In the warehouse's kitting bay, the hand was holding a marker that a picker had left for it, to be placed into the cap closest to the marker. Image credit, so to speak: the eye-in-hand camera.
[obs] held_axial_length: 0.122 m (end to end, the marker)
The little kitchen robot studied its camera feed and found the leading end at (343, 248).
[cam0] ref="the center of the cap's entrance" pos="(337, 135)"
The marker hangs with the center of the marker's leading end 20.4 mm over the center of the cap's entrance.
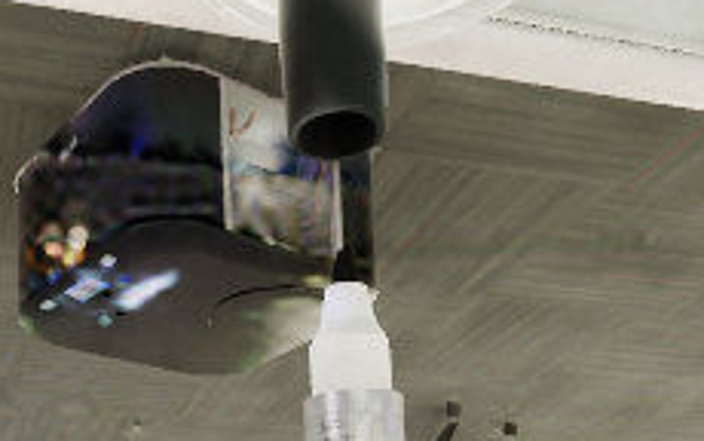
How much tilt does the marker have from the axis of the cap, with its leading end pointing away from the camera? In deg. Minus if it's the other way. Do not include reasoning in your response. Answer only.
-6
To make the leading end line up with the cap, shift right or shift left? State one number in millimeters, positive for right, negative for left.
0.0
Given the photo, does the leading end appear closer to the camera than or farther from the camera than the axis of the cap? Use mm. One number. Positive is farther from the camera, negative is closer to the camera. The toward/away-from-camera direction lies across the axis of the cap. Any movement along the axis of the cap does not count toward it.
-1.7
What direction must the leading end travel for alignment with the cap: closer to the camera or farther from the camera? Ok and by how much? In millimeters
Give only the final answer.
farther, 1.7 mm
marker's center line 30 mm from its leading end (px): (354, 436)
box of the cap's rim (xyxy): [296, 110, 378, 158]
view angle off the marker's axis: 70 deg
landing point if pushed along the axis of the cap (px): (336, 129)
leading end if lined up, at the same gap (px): (343, 253)
